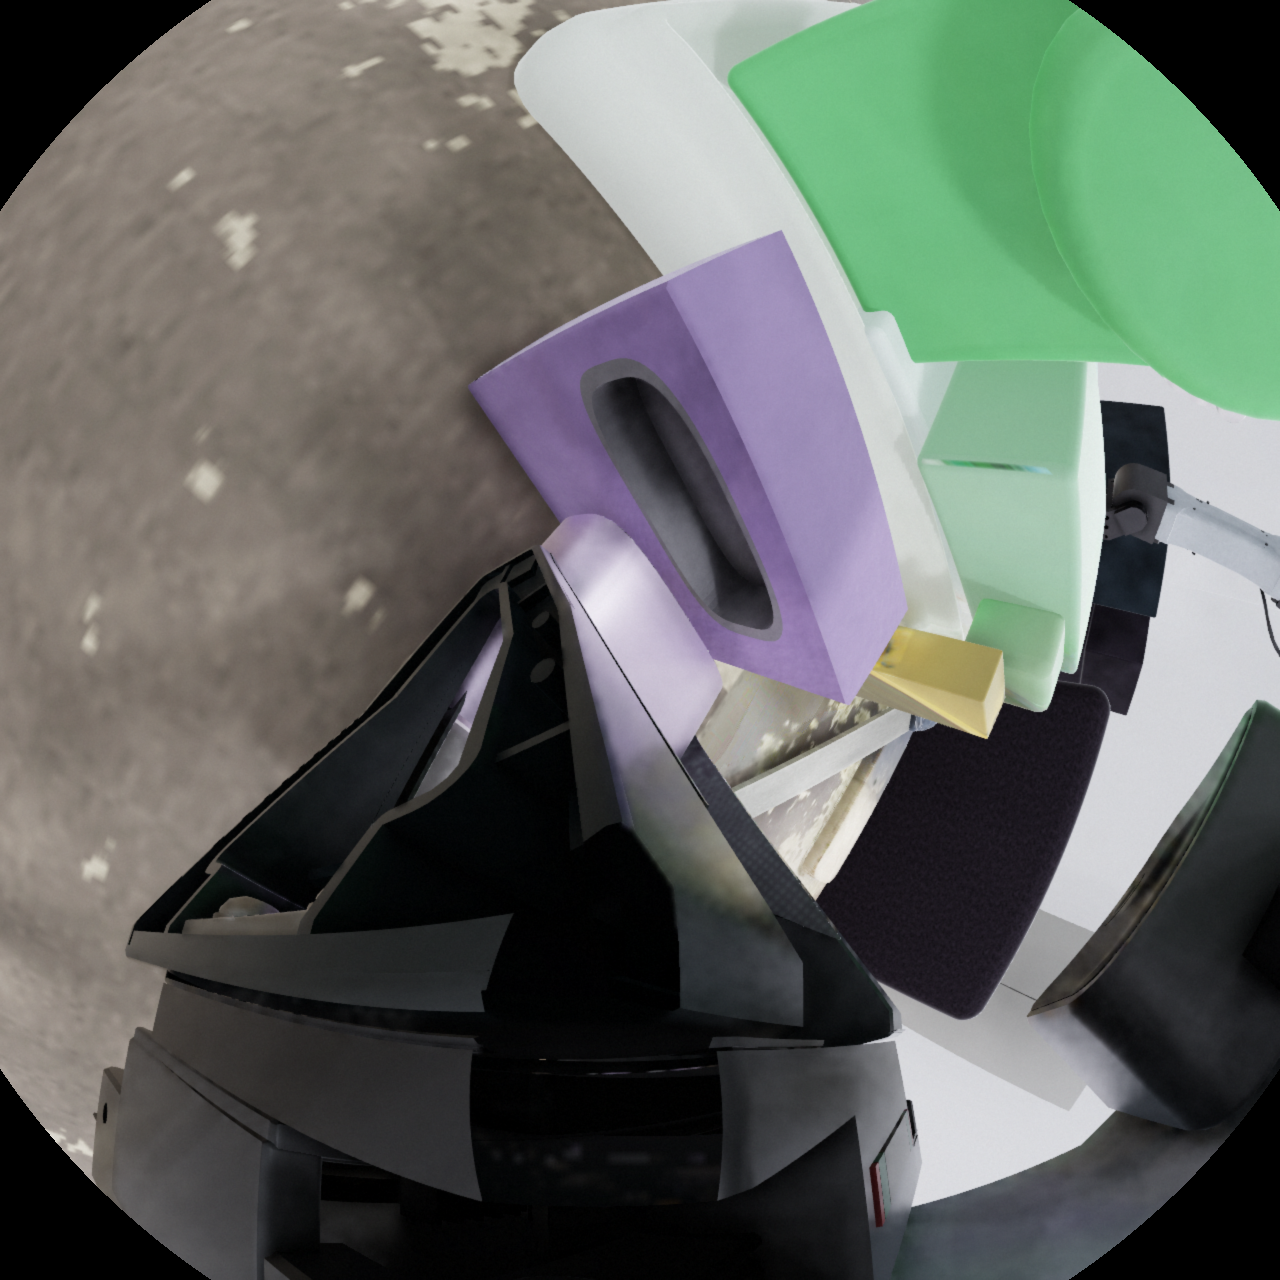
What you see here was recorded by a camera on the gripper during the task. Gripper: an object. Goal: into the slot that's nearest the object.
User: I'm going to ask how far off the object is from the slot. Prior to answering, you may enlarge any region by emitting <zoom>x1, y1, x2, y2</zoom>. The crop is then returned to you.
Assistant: <zoom>530, 240, 1090, 800</zoom>
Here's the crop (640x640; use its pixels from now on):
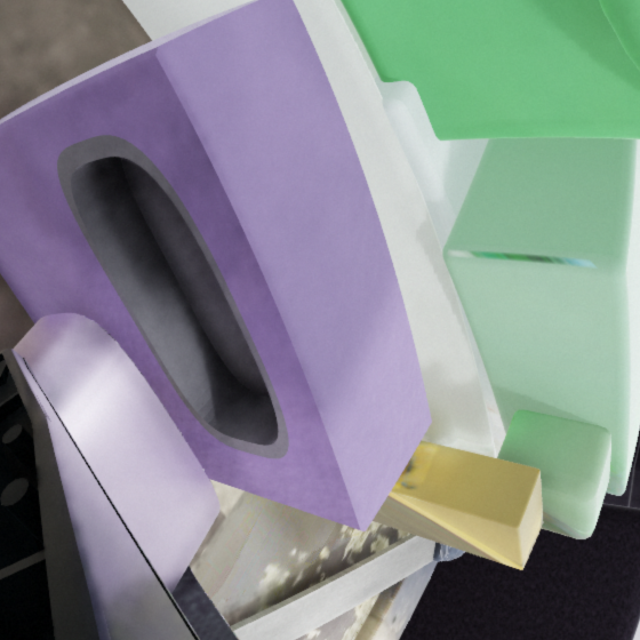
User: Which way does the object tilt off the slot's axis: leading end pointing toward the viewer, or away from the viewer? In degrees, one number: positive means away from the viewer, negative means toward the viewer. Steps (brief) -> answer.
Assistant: If it were straight, the object would be seen about 68° from end-on
It's seen about 62° from end-on
Its back end leans 68 - 62 = 6° toward the viewer, so its leading end points away from the viewer
Answer: 6
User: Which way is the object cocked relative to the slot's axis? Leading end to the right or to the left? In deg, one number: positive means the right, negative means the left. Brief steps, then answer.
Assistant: Leading end at [140, 419]
10 mm back along its center line: [111, 460]
If it were straight, that would be at [104, 457]
The difference has a component of 6.7 px to the right
At about 5.56 px/mm, that's 6.7 / 5.56 = 1.2 mm
Its back end leans asin(1.2 / 10) = 7° that way, so its leading end points to the left
Answer: -7
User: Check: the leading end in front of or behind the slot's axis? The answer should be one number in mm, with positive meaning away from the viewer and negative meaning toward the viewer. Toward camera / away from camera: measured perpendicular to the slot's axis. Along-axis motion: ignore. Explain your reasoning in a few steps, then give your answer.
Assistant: Leading end at [140, 419], slot at [180, 316]
Gap along the axis ≈ 8.9 mm
Pushed straight in, it lands at [169, 388]
Its miss has a component of 59.0 px away from the viewer
Scale that way ≈ 2.72 px/mm
Offset = 59.0 / 2.72 = 21.7 mm
Answer: 21.7
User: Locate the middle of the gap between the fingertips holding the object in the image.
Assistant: [83, 491]
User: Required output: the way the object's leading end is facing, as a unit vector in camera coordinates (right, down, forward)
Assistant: [0.52, -0.75, 0.42]
